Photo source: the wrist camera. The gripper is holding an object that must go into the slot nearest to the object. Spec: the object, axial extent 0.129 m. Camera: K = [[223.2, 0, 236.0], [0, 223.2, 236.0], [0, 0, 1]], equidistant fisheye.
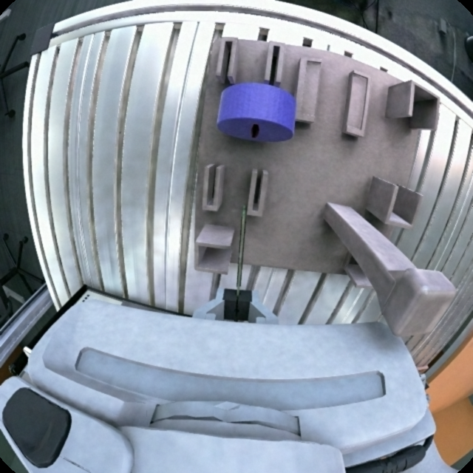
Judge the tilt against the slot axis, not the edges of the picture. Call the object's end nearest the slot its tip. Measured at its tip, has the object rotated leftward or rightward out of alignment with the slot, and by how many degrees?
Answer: Leftward, 3°
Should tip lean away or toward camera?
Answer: away
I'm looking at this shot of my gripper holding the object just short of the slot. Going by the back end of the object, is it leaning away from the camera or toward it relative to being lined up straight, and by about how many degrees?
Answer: Away from the camera, 10°
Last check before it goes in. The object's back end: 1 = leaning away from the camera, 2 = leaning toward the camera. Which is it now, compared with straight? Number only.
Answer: 1
